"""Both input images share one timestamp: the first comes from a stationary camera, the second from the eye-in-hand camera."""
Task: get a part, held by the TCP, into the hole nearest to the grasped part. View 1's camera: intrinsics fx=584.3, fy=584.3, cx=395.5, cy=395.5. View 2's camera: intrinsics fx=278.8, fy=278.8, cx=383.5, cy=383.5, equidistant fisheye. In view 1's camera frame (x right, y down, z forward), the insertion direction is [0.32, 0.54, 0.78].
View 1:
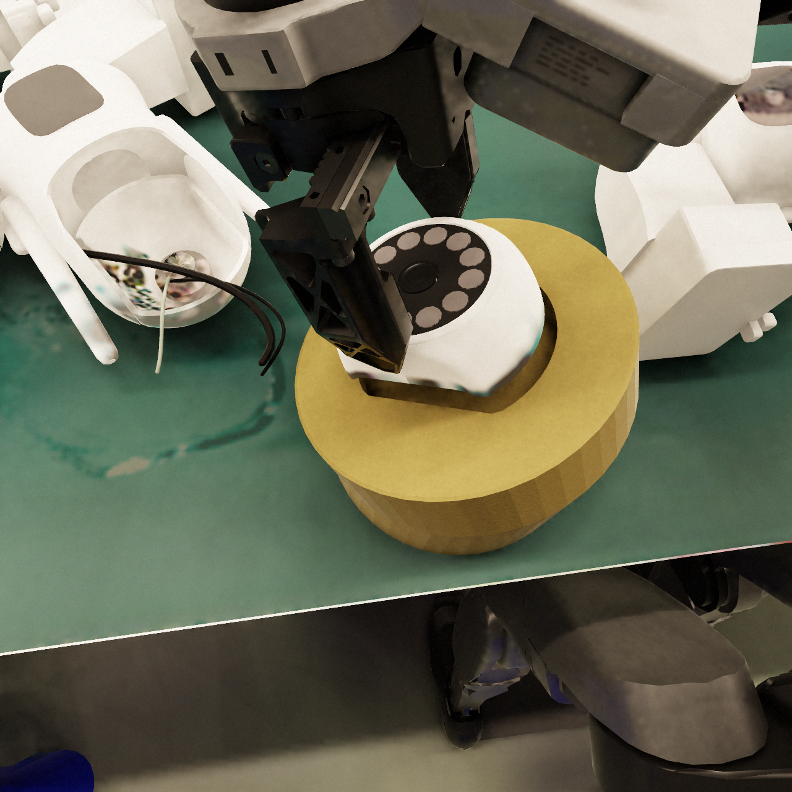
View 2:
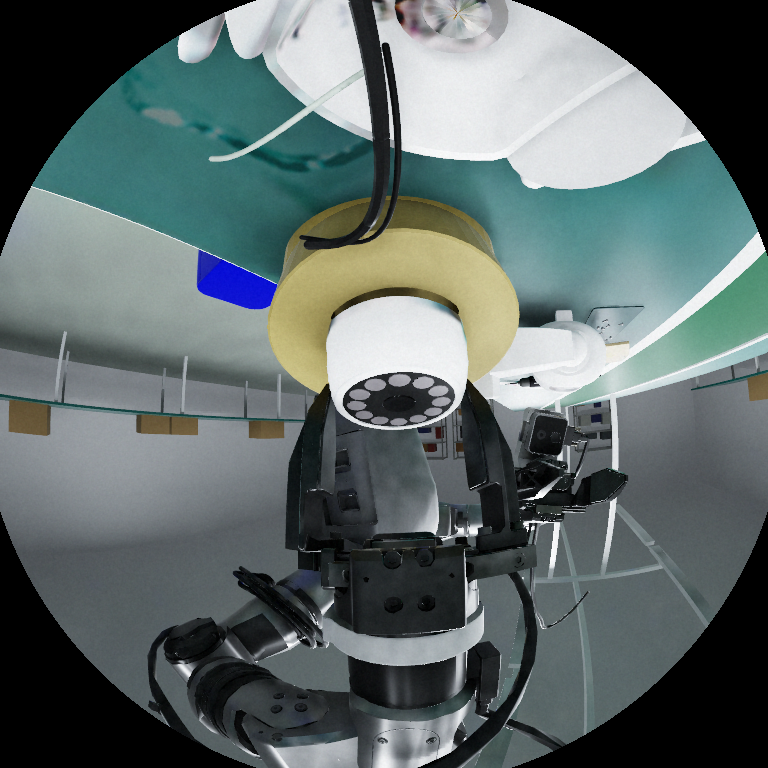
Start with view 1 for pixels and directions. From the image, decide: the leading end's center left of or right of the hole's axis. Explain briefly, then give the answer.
Leading end at [439, 326], hole at [451, 338]
Gap along the axis ≈ 8.3 mm
Pushed straight in, it lands at [444, 339]
Its miss has a component of 7.0 px left
Scale that way ≈ 2.47 px/mm
Offset = 7.0 / 2.47 = 2.8 mm
=> Left
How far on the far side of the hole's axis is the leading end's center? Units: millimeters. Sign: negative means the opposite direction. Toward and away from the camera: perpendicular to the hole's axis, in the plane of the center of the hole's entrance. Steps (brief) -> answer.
View 1: leading end at [439, 326], hole at [451, 338]
View 2: leading end at [395, 355], hole at [395, 347]
Let g be the gap along the axis, d the offset away from view 1's camera, and s the offset to the right in view 1
s ≈ -2.8 mm
In view 1 it looks 6.3 mm out along the axis: 0.66 g + 0.75 d + 0.01 s = 6.3
In view 2 it looks 4.4 mm out along the axis: 0.77 g - 0.34 d + 0.55 s = 4.4
Solving: g = 8.2 mm, d = 1.2 mm
=> 1.2
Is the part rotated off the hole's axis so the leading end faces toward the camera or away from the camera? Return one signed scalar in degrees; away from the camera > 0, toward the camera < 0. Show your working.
Leading end at [439, 326]
20 mm back along its center line: [424, 293]
If it were straight, that would be at [425, 292]
The difference has a component of 0.5 px toward the camera
At about 1.89 px/mm, that's 0.5 / 1.89 = 0.3 mm
Its back end leans asin(0.3 / 20) = 1° that way, so its leading end points away from the camera
=> 1
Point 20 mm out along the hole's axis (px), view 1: [438, 306]
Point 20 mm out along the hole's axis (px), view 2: [398, 376]
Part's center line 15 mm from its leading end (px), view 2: [397, 379]
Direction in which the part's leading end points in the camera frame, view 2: [-0.03, -0.84, 0.54]
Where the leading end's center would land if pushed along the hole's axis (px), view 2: [394, 343]
